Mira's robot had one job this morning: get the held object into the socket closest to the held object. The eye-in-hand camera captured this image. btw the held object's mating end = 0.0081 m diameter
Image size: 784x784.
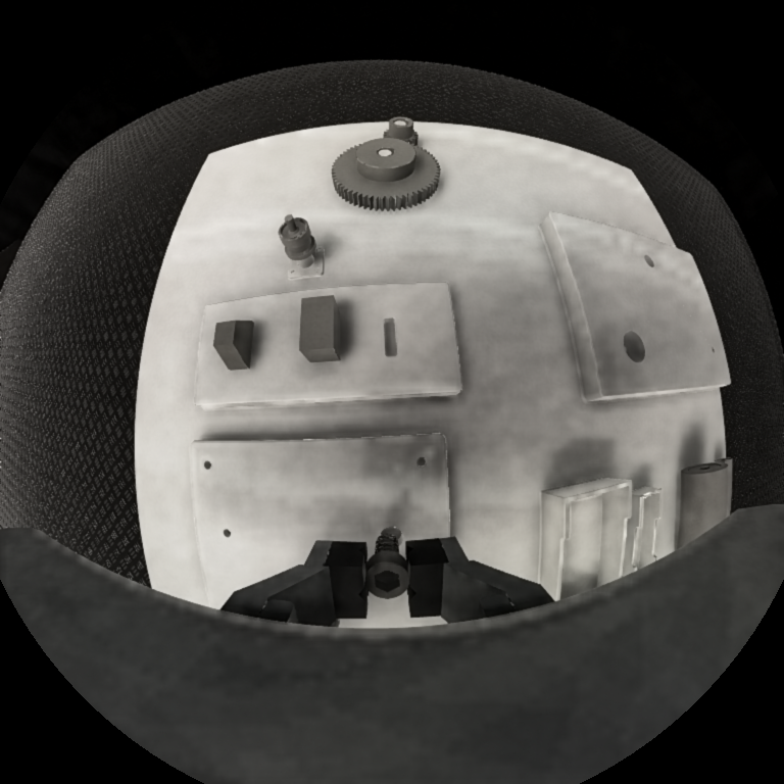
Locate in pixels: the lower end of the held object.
(387, 542)

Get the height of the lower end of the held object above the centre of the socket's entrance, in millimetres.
6.4

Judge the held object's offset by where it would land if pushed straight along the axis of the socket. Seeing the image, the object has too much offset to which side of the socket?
The left

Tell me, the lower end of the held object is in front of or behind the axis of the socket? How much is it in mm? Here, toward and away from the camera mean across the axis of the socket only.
0.1 mm in front

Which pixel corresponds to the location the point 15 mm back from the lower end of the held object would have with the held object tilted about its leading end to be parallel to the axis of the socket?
(386, 557)

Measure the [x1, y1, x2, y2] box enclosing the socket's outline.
[379, 527, 403, 548]

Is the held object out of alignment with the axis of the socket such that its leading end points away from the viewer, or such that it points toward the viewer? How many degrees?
5° toward

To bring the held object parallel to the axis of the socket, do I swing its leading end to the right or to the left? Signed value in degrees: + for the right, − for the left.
0

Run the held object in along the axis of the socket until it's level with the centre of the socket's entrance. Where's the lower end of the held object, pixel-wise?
(387, 537)

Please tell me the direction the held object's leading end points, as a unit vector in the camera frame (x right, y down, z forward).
[-0.02, 0.10, 1.00]

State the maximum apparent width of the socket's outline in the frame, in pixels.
23

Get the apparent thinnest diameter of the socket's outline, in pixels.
21

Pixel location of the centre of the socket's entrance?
(391, 538)
